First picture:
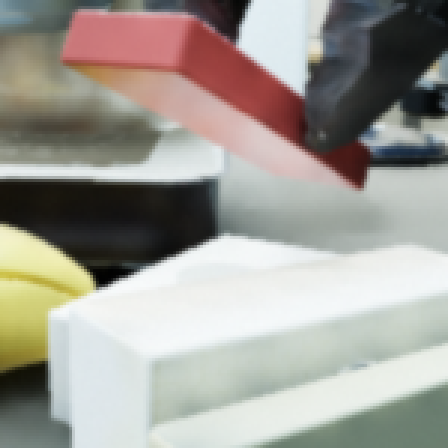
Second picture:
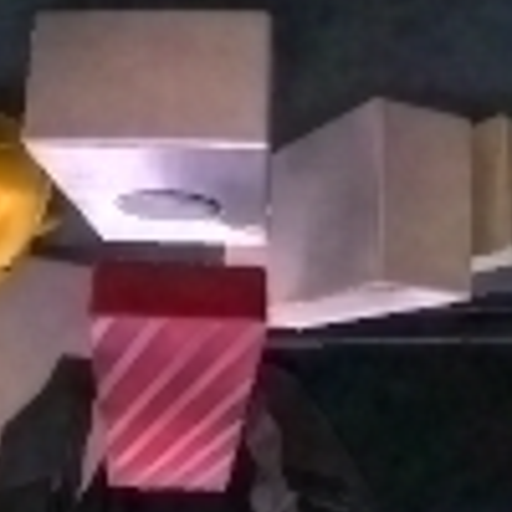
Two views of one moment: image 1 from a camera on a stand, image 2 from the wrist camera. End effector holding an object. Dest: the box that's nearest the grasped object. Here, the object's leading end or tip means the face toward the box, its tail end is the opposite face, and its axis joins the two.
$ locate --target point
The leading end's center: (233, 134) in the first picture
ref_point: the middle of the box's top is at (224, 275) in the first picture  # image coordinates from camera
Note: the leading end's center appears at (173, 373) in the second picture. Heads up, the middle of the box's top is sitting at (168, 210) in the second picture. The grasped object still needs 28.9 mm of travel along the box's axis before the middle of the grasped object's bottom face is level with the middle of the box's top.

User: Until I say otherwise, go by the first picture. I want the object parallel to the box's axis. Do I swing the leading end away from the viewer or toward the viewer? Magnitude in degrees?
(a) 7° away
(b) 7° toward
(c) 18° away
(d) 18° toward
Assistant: c

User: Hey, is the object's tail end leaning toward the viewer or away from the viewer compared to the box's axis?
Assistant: away
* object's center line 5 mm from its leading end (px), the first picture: (239, 109)
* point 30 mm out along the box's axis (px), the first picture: (230, 126)
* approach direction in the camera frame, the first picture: [-0.04, 0.94, 0.34]
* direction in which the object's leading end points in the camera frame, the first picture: [-0.26, 0.97, 0.04]
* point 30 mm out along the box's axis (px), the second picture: (160, 378)
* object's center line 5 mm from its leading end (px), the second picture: (172, 399)
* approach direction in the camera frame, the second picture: [0.05, -0.99, 0.09]
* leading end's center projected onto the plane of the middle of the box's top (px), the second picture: (181, 213)
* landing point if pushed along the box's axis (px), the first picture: (226, 280)
